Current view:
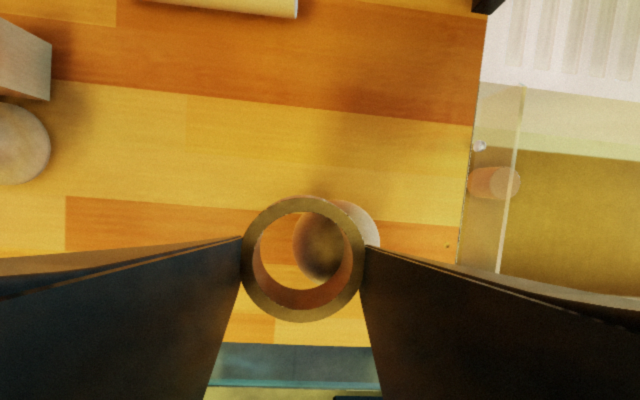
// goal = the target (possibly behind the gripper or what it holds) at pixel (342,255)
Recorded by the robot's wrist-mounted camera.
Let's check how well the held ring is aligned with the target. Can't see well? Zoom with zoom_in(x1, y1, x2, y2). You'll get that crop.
zoom_in(220, 150, 410, 340)
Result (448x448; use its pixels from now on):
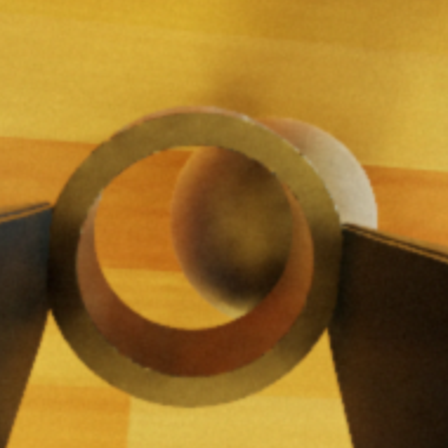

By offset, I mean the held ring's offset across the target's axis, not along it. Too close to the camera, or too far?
Too close.
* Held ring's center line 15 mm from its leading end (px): (196, 262)
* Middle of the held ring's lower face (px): (195, 232)
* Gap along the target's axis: 1.3 mm
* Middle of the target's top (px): (288, 249)
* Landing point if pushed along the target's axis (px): (195, 230)
